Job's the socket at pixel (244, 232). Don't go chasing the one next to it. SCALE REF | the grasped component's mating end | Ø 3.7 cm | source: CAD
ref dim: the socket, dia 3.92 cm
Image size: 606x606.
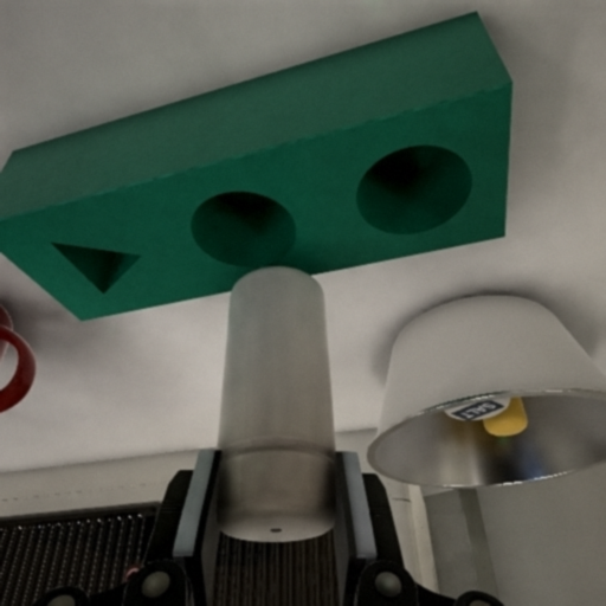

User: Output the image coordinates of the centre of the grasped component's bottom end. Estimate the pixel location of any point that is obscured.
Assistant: [277, 295]
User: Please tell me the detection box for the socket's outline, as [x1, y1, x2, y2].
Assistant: [190, 191, 296, 266]
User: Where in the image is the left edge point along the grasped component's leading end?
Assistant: [231, 293]
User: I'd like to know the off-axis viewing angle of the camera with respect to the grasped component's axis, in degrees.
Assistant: 50°
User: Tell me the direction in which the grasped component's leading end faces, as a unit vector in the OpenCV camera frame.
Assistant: [-0.02, -0.78, 0.63]
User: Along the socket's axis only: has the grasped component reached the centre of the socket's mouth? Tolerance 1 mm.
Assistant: no
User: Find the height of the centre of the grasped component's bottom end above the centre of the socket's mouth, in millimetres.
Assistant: 13 mm
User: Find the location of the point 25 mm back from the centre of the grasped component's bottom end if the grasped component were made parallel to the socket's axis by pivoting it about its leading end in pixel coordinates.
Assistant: [276, 349]
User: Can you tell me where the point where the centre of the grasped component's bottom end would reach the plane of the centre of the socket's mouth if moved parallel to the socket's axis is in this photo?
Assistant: [278, 270]
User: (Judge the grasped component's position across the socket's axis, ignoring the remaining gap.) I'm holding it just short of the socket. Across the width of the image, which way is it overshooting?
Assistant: To the right.
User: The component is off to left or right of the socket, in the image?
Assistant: Right
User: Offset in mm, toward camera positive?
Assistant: -20 mm
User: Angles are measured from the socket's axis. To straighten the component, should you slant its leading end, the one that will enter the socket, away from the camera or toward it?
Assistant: toward
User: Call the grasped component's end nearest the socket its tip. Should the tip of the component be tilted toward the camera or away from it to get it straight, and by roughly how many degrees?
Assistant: Toward the camera, 2°
